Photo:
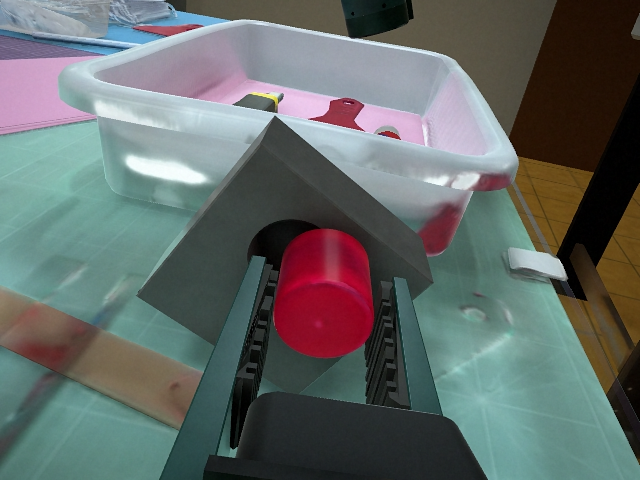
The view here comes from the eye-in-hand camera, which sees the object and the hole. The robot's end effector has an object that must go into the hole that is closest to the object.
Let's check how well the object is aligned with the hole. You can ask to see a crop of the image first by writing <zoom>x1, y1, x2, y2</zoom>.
<zoom>200, 90, 460, 350</zoom>
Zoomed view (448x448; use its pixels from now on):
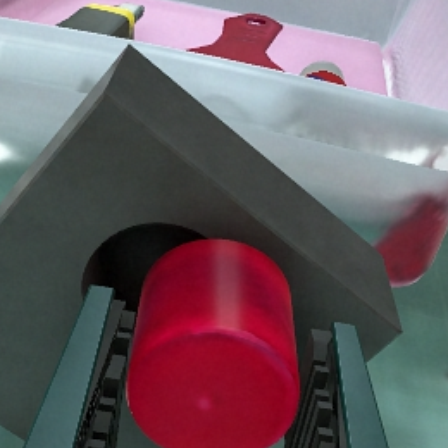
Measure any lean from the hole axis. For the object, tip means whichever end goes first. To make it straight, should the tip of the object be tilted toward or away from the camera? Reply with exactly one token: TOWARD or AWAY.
AWAY
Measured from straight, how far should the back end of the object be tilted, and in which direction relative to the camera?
3°, toward the camera
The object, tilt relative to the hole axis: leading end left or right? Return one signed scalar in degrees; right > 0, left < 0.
-1
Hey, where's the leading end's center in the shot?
(215, 301)
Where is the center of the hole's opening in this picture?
(159, 292)
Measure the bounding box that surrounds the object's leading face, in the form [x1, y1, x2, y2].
[141, 238, 290, 358]
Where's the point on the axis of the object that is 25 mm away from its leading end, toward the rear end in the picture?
(209, 388)
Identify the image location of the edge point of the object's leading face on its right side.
(289, 311)
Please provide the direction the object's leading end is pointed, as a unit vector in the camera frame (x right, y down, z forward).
[0.05, -0.54, 0.84]
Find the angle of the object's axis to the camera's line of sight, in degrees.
35°
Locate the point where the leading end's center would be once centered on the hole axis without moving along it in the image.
(158, 297)
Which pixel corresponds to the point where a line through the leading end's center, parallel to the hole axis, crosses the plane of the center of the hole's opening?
(215, 296)
